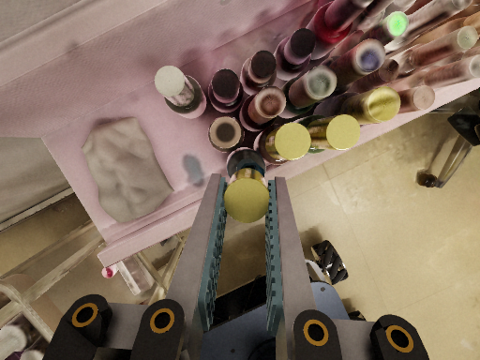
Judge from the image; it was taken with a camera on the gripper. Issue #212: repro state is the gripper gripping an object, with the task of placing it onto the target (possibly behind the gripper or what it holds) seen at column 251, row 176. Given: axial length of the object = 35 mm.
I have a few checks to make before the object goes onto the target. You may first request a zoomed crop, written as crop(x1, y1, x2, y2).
crop(190, 130, 290, 230)
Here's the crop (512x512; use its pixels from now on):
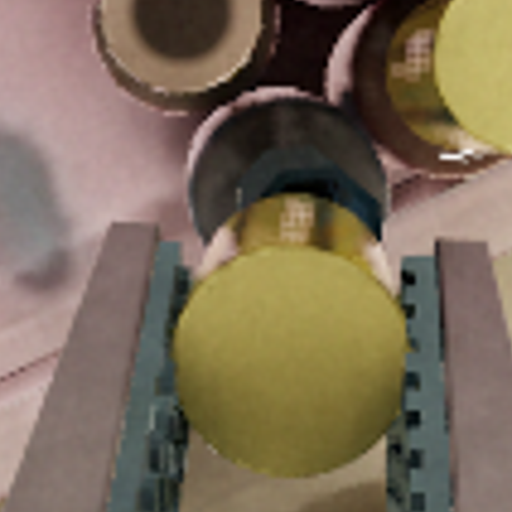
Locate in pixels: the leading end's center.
(294, 287)
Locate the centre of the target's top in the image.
(314, 236)
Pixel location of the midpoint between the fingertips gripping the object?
(292, 349)
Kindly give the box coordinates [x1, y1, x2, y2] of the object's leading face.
[200, 193, 389, 379]
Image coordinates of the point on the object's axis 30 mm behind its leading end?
(291, 350)
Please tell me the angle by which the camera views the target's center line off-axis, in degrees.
10°
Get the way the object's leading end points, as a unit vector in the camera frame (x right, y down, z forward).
[0.04, -0.16, 0.99]
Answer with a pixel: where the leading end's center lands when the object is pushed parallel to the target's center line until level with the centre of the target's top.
(292, 284)
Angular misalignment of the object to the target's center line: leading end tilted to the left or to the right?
Right
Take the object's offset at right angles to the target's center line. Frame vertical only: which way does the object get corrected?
Toward the top
